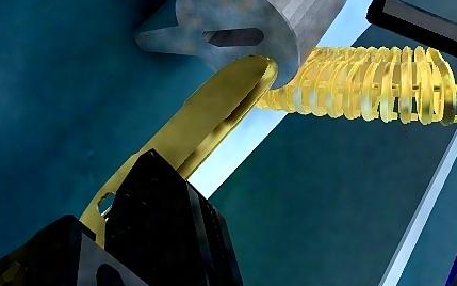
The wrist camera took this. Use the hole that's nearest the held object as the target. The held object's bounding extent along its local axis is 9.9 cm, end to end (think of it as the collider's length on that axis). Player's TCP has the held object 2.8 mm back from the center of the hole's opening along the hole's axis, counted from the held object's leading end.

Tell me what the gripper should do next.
Swing the held object's rear end 4 degrees to the right and 11 degrees toward the viewer, pivoting on its leading end. Move the held object 15.4 mm to the left and 6.1 mm away from the viewer. Then guide it straight in.
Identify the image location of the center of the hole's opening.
[232, 38]
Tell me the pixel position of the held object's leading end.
[263, 58]
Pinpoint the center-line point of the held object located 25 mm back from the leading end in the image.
[223, 100]
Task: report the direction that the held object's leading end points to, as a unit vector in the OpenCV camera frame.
[0.68, -0.68, 0.27]
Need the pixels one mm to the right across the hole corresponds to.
2.3
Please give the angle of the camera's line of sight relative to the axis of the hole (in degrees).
53
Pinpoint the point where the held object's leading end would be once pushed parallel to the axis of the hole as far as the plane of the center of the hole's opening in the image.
[266, 53]
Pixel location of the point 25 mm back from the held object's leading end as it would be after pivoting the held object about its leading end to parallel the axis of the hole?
[231, 99]
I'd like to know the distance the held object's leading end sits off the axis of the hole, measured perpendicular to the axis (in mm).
16.6
